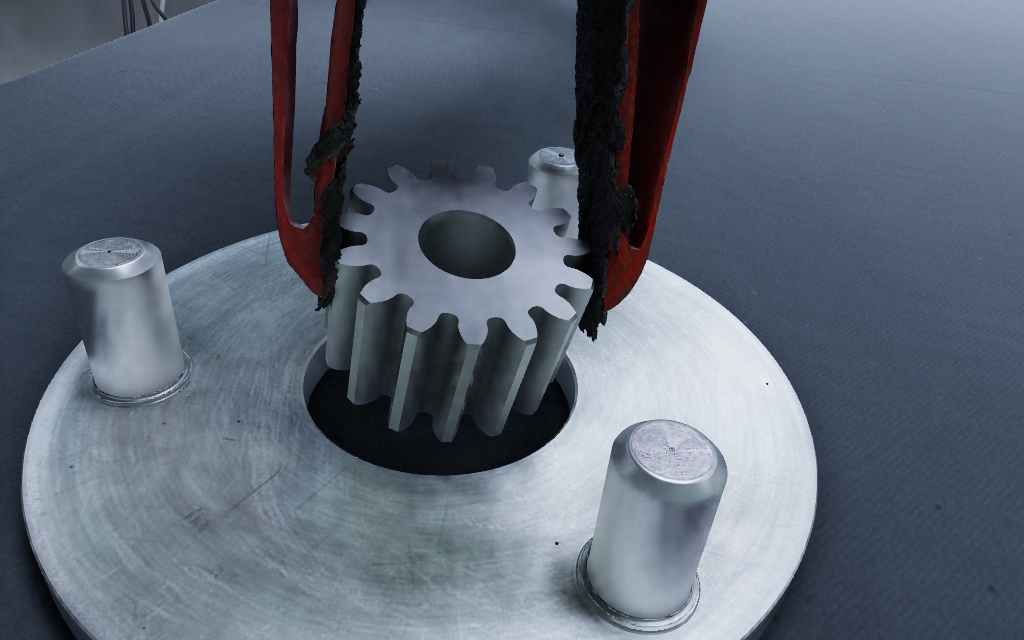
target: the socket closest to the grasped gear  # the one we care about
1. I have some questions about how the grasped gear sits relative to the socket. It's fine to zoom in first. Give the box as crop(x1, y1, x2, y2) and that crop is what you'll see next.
crop(210, 130, 660, 580)
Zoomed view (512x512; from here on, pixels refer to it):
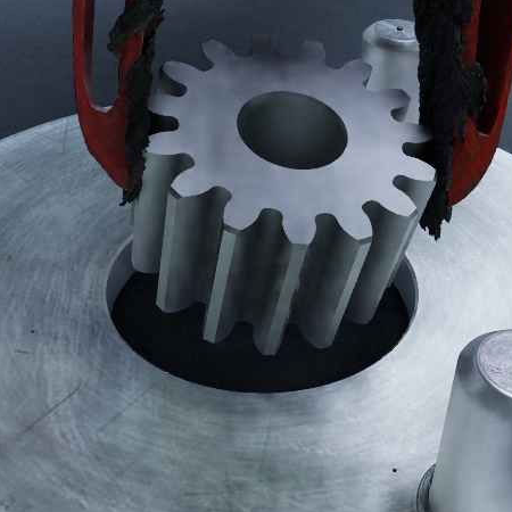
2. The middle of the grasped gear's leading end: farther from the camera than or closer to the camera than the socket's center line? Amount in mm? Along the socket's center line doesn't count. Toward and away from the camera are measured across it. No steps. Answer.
Closer, 0.5 mm
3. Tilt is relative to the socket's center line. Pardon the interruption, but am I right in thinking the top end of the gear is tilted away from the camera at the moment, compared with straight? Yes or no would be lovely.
No
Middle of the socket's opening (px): (263,278)
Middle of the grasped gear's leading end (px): (264,242)
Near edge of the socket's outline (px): (260,391)
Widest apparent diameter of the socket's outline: 310 px
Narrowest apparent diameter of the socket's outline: 195 px
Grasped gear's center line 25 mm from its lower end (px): (292,129)
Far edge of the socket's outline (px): (266,194)
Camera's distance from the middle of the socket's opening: 14.3 cm
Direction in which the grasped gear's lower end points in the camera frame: [-0.22, 0.65, 0.73]
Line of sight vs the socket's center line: 51 degrees
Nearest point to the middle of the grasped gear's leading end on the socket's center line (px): (264,241)
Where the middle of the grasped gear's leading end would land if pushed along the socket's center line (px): (263,280)
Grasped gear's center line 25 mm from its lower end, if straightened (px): (269,102)
